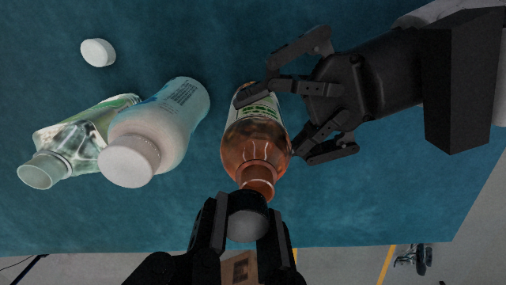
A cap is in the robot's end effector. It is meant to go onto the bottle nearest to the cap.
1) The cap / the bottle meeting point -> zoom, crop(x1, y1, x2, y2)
crop(200, 140, 300, 240)
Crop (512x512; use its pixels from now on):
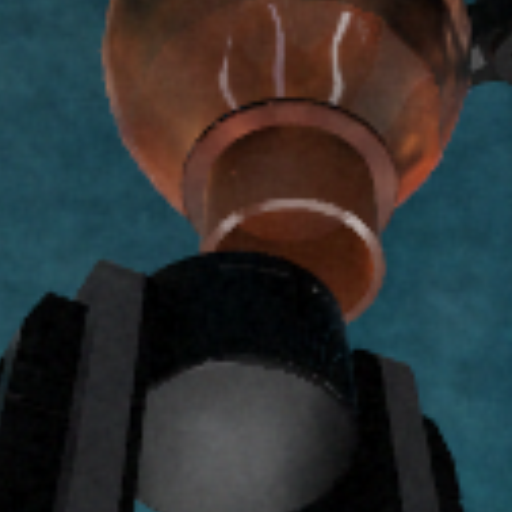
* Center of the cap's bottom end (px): [229, 337]
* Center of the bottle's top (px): [291, 271]
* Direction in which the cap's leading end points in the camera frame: [-0.06, -0.48, 0.87]
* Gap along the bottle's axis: 0.8 cm
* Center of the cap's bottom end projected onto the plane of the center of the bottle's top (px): [232, 290]
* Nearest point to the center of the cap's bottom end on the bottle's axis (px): [292, 318]
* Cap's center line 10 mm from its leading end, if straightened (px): [226, 400]
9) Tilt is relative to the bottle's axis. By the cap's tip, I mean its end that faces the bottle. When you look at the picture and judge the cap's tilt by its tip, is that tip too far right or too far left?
The tip is too far left.
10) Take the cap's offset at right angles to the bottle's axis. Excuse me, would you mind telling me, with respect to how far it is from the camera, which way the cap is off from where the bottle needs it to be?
Too far from the camera
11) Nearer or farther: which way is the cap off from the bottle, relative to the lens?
Farther
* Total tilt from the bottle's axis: 4°
